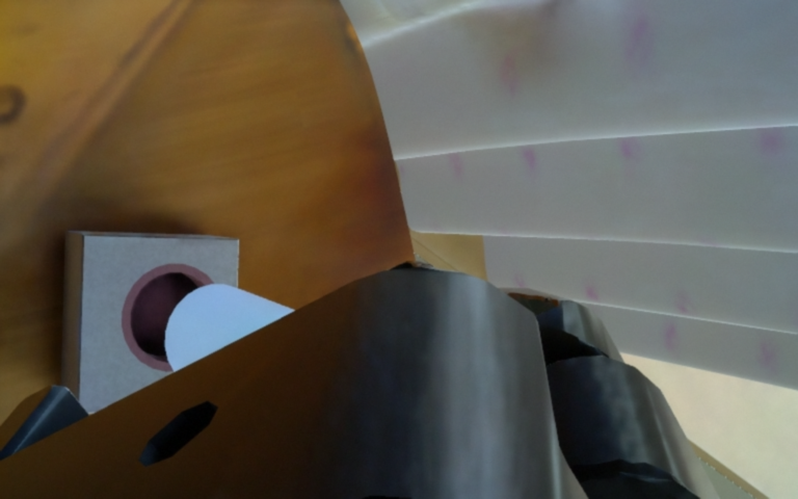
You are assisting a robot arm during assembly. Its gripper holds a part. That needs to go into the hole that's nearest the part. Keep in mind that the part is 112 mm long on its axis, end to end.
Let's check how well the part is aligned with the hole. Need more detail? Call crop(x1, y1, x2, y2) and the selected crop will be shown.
crop(90, 210, 340, 460)
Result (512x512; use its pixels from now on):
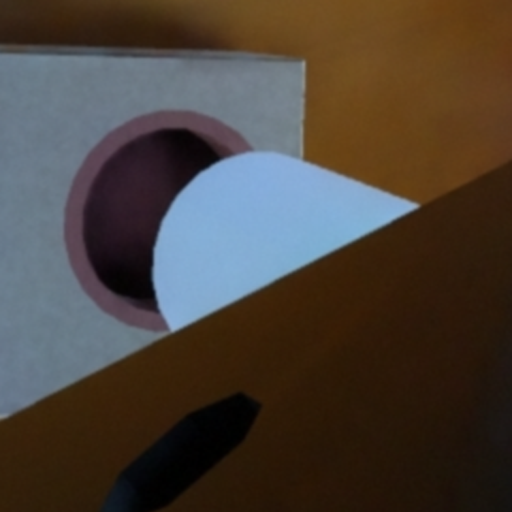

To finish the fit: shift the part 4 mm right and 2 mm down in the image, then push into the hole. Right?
Not yet. Tilt the part's back end 2° up in the image, pivoting on its leading end. Then make that move, and guide it straight in.
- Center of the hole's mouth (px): x=172, y=220
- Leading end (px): x=254, y=259
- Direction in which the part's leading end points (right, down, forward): [-0.47, -0.08, 0.88]
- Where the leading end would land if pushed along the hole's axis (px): x=142, y=206
